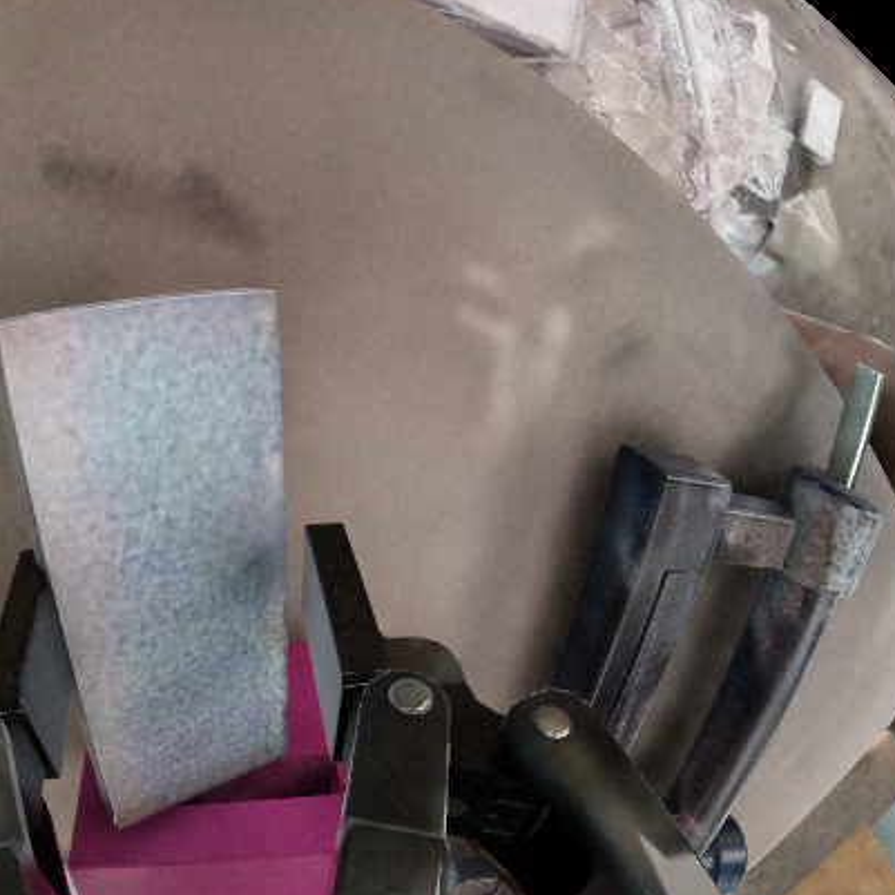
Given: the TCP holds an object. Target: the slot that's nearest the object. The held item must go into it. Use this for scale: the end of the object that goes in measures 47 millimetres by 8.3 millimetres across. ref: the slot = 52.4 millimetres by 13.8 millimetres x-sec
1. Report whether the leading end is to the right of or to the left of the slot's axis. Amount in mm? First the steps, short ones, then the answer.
Leading end at [199, 781], slot at [232, 781]
Gap along the axis ≈ 1.0 mm
Pushed straight in, it lands at [199, 784]
Its miss has a component of 32.7 px to the left
Scale that way ≈ 4.09 px/mm
Offset = 32.7 / 4.09 = 8.0 mm
Final answer: left, 8.0 mm
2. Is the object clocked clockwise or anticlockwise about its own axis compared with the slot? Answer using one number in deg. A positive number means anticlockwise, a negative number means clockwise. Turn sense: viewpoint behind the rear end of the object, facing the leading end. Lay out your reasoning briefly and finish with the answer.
Across its leading end, its midline runs from [112, 820] to [279, 744]
Matched to the slot, that would run from [105, 787] to [295, 774]
So it's rolled about 27° anticlockwise
Final answer: 27
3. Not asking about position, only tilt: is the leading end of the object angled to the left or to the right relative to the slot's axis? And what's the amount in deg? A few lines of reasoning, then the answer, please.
Leading end at [199, 781]
50 mm back along its center line: [176, 604]
If it were straight, that would be at [177, 603]
The difference has a component of 1.0 px to the left
At about 5.17 px/mm, that's 1.0 / 5.17 = 0.2 mm
Its rear end leans asin(0.2 / 50) = 0° that way
Final answer: 0 degrees
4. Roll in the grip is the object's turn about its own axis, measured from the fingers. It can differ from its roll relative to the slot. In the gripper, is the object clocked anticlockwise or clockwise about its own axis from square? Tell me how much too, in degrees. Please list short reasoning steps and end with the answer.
Across its leading end, its midline runs from [112, 820] to [279, 744]
Square in the fingers, that would run from [105, 787] to [295, 774]
So it's rolled about 27° anticlockwise
Final answer: anticlockwise, 27 degrees
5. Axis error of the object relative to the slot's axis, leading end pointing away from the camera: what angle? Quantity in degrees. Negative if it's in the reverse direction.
0
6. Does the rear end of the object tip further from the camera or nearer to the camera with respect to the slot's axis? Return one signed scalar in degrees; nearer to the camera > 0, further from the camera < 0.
0
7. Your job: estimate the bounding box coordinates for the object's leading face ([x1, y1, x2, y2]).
[105, 735, 288, 832]
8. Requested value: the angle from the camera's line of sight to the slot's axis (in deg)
43 degrees
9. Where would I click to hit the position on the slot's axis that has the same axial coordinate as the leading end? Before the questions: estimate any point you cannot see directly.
[232, 778]
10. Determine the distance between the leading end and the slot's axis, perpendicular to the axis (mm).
8.0 mm
